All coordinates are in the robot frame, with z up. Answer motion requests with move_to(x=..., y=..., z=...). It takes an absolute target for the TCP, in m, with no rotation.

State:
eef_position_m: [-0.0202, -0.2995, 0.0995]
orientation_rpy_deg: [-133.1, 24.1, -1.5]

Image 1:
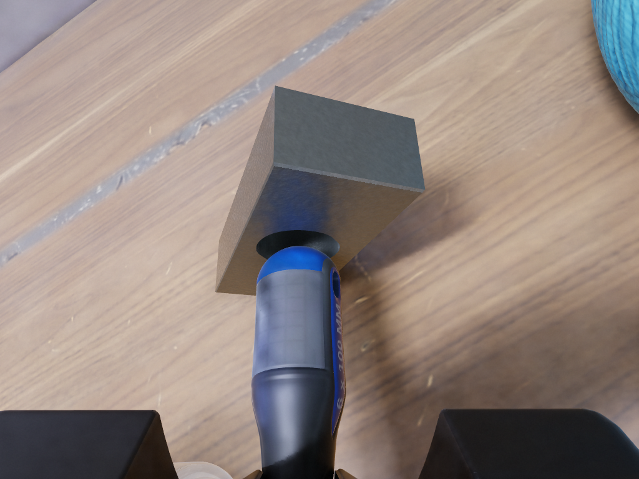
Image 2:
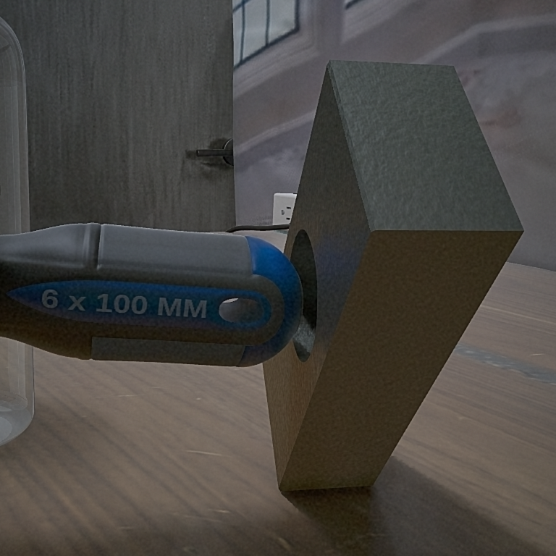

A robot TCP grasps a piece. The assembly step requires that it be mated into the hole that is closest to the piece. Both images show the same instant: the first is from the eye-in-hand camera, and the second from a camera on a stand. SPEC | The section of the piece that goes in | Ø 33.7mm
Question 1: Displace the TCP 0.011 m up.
move_to(x=-0.0202, y=-0.2995, z=0.1105)
